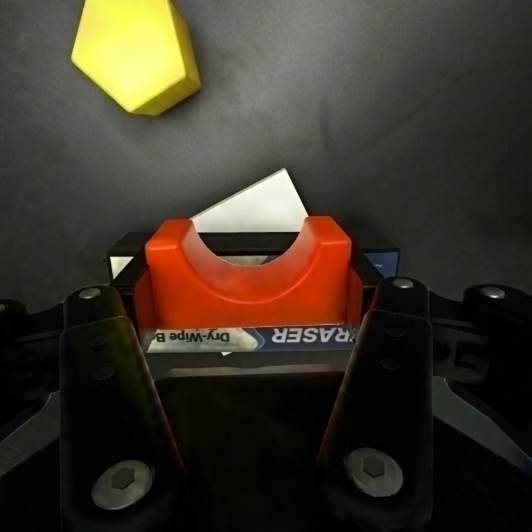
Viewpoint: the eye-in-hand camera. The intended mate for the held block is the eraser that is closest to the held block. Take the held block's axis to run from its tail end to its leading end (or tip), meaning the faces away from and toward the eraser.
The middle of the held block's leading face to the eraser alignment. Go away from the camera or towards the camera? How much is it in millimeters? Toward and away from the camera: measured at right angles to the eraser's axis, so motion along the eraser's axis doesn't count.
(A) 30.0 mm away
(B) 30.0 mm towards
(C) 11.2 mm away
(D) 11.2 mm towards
A

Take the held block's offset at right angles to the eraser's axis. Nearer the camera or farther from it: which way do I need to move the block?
Farther from it.

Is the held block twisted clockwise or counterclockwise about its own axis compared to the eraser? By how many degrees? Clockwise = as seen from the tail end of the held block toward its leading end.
counterclockwise, 0.8 degrees

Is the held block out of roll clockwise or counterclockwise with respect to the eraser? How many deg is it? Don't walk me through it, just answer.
counterclockwise, 0.8 degrees

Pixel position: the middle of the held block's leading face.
x=250, y=254

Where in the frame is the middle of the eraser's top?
x=253, y=304

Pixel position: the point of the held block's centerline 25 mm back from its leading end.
x=250, y=281

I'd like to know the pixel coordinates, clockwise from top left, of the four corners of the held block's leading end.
x=164, y=218, x=331, y=214, x=327, y=287, x=173, y=292

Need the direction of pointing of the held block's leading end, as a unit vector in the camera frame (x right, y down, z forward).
[-0.05, -0.36, 0.93]

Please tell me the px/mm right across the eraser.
2.2

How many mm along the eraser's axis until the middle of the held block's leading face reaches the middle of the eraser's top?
17.9 mm

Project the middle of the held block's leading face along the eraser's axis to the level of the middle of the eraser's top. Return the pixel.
x=250, y=241

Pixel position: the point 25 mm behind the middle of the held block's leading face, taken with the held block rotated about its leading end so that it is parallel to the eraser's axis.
x=248, y=280

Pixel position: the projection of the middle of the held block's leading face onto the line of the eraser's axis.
x=252, y=324
